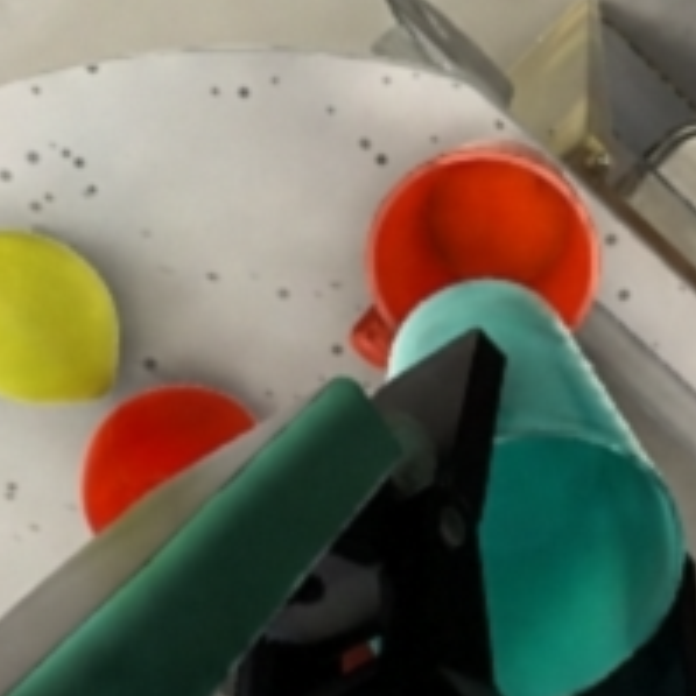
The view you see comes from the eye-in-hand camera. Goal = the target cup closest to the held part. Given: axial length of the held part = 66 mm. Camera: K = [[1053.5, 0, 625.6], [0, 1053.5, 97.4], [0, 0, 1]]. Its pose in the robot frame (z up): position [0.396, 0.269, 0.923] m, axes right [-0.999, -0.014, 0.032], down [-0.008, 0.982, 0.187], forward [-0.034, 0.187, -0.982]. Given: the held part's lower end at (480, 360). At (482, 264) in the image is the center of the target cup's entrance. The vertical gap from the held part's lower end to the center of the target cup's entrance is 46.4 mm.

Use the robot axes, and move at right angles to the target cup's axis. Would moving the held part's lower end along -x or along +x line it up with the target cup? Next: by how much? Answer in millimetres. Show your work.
Move right ≈ -5.0 mm, along [-0.97, 0.26, 0.00]
Move to the far side ≈ -2.7 mm, along [0.26, 0.97, 0.00]
x: -5.0 × -0.97 + -2.7 × 0.26 = 4.1 mm
So: +x, 4.1 mm
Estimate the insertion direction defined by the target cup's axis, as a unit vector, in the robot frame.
[0.00, 0.00, -1.00]
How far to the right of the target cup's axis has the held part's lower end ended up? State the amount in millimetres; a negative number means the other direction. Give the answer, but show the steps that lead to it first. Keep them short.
Leading end at (480, 360), target cup at (482, 264)
Gap along the axis ≈ 46.4 mm
Pushed straight in, it lands at (499, 279)
Its miss has a component of 20.1 px right
Scale that way ≈ 4.03 px/mm
Offset = 20.1 / 4.03 = 5.0 mm
So: 5.0
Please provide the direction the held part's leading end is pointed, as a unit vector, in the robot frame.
[0.21, -0.07, -0.98]
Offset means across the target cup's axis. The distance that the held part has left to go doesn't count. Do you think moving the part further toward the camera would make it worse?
No
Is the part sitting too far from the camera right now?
Yes
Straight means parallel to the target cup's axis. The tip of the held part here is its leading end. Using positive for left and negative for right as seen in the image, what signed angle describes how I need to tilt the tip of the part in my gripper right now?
-13°
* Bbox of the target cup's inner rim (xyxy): [373, 159, 591, 366]
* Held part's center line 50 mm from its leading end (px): (514, 510)
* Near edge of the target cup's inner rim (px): (510, 162)
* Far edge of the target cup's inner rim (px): (456, 363)
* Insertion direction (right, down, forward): [-0.03, -0.19, 0.98]
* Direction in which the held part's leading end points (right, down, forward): [-0.24, -0.25, 0.94]
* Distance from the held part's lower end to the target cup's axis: 5.7 mm
